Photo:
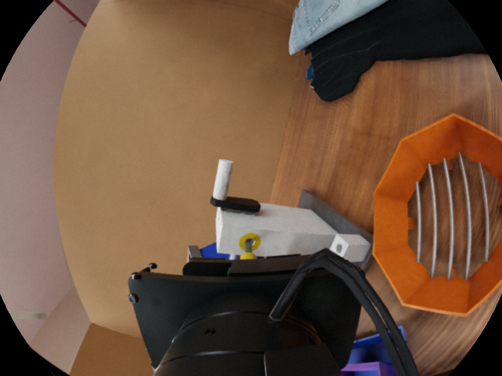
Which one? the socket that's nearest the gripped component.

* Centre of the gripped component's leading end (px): (248, 243)
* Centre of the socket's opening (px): (250, 242)
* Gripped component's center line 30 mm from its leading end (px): (248, 256)
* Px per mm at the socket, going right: 0.9
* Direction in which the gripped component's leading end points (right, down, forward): [-0.01, -0.17, 0.99]
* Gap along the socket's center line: 1.2 mm
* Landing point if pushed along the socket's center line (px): (248, 242)
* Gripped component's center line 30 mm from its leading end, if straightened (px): (253, 258)
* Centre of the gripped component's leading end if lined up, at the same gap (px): (250, 243)

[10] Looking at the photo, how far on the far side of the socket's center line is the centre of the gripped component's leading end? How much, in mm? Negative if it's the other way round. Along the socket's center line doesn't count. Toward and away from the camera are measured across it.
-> -0.5

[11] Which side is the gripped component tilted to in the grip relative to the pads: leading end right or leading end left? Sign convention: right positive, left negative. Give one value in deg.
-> +0.3

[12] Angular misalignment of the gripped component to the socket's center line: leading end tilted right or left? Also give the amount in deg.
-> Right, 7.7°

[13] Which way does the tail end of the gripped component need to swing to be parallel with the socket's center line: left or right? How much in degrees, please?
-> Right, 7.7°

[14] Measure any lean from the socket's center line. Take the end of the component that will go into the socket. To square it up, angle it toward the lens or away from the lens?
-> Toward the lens

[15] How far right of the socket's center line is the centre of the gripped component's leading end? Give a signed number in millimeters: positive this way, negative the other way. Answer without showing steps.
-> -2.0

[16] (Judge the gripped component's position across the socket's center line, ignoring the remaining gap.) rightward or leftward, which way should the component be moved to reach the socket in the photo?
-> rightward
